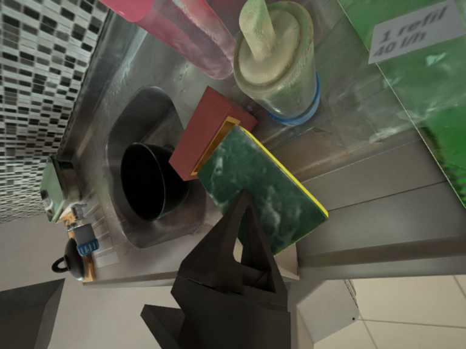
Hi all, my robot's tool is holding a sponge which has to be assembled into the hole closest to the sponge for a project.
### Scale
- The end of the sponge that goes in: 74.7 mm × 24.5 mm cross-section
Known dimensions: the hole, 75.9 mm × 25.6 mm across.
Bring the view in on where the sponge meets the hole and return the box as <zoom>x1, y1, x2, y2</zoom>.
<zoom>140, 70, 350, 280</zoom>
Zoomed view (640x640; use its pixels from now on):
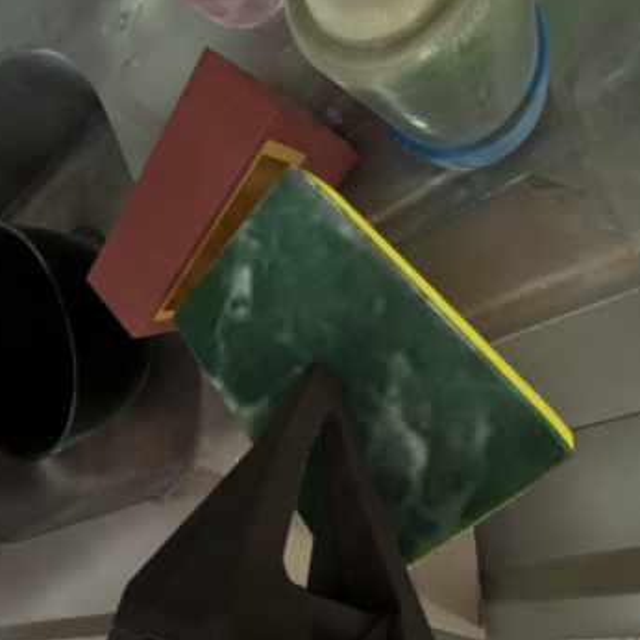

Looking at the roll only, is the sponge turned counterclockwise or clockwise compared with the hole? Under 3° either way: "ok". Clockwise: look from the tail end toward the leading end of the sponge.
Clockwise

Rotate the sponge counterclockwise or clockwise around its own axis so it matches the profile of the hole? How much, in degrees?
4° counterclockwise

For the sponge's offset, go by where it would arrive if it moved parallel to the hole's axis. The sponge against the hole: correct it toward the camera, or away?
away

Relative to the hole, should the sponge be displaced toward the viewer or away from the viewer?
Away from the viewer

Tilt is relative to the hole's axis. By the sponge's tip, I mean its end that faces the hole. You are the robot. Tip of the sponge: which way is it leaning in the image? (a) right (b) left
a

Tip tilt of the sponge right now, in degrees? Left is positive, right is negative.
-5°

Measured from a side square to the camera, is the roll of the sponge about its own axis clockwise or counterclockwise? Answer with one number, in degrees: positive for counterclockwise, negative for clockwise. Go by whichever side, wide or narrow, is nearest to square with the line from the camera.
+22

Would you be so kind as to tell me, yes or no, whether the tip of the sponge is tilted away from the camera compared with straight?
Yes

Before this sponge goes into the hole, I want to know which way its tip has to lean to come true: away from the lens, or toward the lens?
Toward the lens
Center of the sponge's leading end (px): (243, 249)
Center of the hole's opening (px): (227, 241)
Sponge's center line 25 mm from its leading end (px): (281, 297)
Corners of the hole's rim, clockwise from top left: (262, 153), (297, 166), (201, 306), (161, 311)
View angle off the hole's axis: 62°
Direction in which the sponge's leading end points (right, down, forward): [-0.58, -0.73, 0.37]
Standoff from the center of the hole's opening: 11.8 mm
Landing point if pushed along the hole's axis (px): (224, 229)
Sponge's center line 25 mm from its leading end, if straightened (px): (287, 295)
